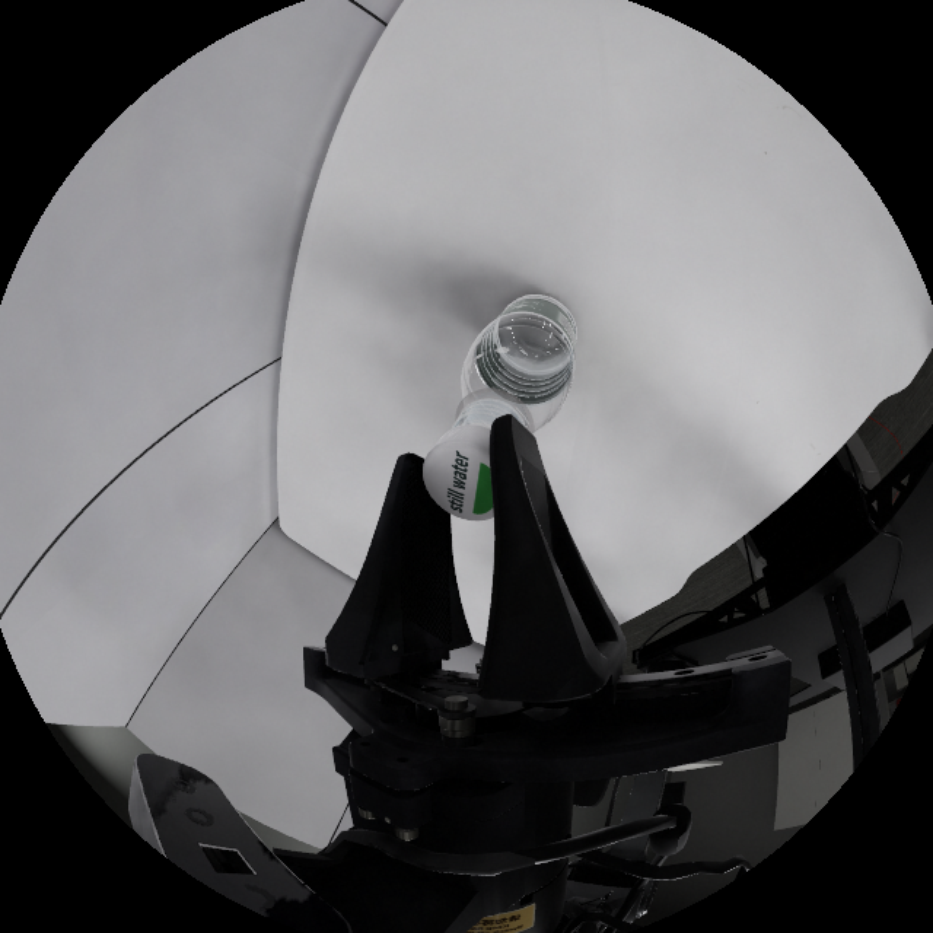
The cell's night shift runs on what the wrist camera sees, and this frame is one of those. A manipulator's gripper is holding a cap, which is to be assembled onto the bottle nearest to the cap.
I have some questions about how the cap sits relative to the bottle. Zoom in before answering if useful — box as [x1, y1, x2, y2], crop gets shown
[410, 390, 560, 540]
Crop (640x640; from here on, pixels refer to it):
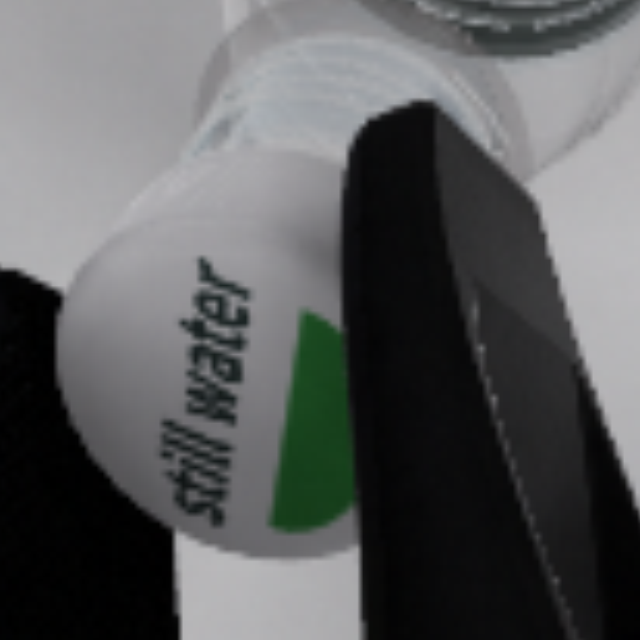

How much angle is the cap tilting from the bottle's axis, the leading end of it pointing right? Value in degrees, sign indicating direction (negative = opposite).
5

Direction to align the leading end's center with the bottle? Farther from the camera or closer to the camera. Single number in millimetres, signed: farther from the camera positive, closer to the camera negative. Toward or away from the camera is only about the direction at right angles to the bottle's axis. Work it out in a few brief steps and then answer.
Leading end at [286, 323], bottle at [310, 256]
Gap along the axis ≈ 6.3 mm
Pushed straight on, it lands at [306, 279]
Its miss has a component of 22.2 px farther from the camera
Scale that way ≈ 9.43 px/mm
Offset = 22.2 / 9.43 = 2.4 mm
=> -2.4
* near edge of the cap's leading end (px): [358, 170]
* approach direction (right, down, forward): [0.30, -0.59, 0.75]
